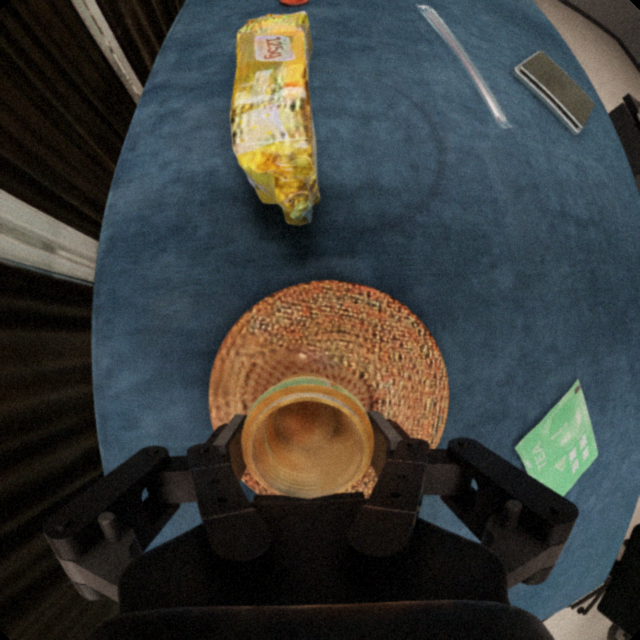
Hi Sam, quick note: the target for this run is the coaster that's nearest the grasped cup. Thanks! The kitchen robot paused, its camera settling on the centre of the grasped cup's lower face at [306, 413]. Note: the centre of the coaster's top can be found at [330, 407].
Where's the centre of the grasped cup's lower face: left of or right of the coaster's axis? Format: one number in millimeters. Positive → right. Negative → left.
-14.3
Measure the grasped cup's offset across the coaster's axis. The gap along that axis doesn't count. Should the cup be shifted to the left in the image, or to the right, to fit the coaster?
It should be shifted to the right.
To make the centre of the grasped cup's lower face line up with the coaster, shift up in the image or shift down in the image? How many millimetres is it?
up, 1.0 mm
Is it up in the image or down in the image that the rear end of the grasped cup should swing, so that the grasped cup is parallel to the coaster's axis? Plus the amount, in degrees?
up, 6°
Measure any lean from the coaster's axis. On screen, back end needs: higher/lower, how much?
Higher, 6°
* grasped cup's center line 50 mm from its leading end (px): [307, 452]
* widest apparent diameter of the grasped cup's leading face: 83 px
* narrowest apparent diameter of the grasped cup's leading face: 77 px
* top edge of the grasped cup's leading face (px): [306, 372]
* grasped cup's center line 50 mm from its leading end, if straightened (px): [307, 440]
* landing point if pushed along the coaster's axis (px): [306, 409]
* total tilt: 6°
